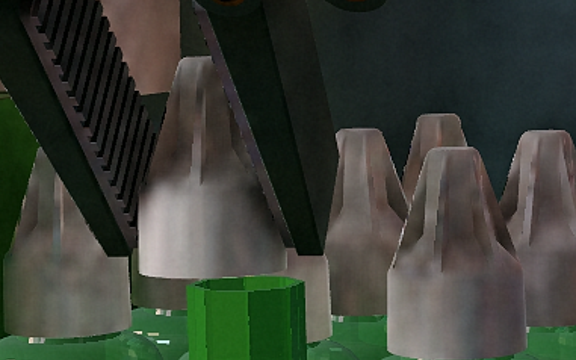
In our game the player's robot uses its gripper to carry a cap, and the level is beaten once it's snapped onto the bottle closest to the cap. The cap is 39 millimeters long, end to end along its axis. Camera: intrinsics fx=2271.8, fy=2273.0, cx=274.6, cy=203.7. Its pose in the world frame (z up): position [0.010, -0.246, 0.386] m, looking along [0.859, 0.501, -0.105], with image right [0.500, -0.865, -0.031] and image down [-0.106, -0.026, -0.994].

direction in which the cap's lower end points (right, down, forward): [0.03, 1.00, 0.08]
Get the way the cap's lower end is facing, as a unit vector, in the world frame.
[-0.03, -0.01, -1.00]
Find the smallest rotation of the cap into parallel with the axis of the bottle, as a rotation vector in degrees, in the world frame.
[1, -1, 0]
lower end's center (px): (213, 271)
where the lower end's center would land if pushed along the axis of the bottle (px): (213, 285)
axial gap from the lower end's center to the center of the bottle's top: 2.6 mm
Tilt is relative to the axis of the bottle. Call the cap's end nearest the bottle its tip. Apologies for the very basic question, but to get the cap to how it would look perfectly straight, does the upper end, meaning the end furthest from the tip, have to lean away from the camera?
No
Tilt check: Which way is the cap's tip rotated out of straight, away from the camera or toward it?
The tip is rotated 2° toward the camera.
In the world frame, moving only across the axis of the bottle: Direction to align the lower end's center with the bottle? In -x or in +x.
+x
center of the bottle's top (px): (245, 283)
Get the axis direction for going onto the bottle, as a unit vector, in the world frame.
[0.00, 0.00, -1.00]
